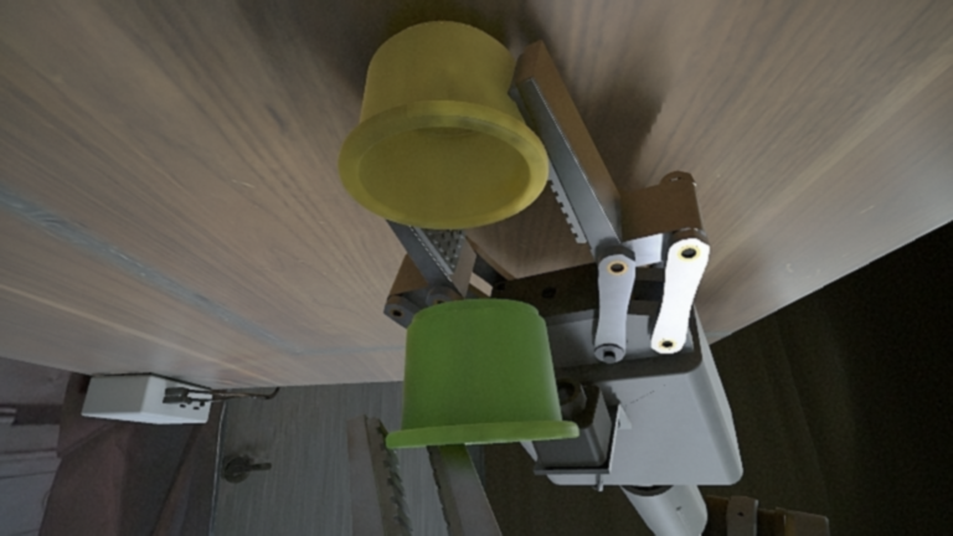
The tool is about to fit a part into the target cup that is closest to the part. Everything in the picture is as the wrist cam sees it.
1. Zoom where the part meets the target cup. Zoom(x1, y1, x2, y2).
zoom(280, 26, 790, 536)
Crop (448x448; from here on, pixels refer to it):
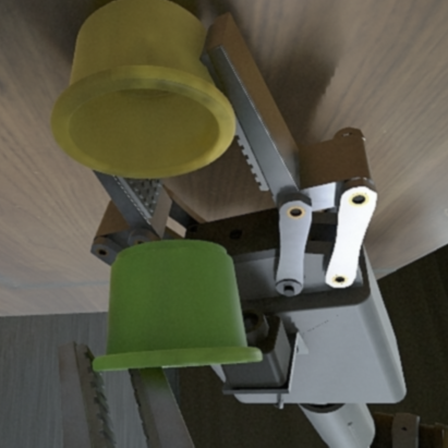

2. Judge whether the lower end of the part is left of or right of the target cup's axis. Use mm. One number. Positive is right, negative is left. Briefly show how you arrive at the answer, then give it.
Leading end at (171, 255), target cup at (144, 138)
Gap along the axis ≈ 29.9 mm
Pushed straight in, it lands at (168, 174)
Its miss has a component of 22.5 px right
Scale that way ≈ 3.04 px/mm
Offset = 22.5 / 3.04 = 7.4 mm
Answer: 7.4

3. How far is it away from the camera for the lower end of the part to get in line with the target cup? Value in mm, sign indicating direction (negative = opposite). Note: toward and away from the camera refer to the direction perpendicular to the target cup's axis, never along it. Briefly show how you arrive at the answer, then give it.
Leading end at (171, 255), target cup at (144, 138)
Gap along the axis ≈ 29.9 mm
Pushed straight in, it lands at (168, 174)
Its miss has a component of 37.2 px farther from the camera
Scale that way ≈ 1.51 px/mm
Offset = 37.2 / 1.51 = 24.6 mm
Answer: -24.6

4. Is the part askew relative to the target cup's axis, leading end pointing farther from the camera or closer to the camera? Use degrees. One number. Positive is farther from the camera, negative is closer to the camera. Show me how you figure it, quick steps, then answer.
If it were straight, the part would be seen about 74° from end-on
It's seen about 75° from end-on
Its back end leans 75 - 74 = 1° farther from the camera, so its leading end points closer to the camera
Answer: -1

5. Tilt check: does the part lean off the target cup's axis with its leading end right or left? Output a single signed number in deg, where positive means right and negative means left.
-1
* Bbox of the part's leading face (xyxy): [115, 239, 226, 268]
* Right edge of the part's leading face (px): (226, 253)
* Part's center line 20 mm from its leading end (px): (174, 317)
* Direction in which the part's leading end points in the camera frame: [-0.06, -0.93, 0.36]
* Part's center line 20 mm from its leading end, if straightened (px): (174, 317)
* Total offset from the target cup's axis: 25.6 mm
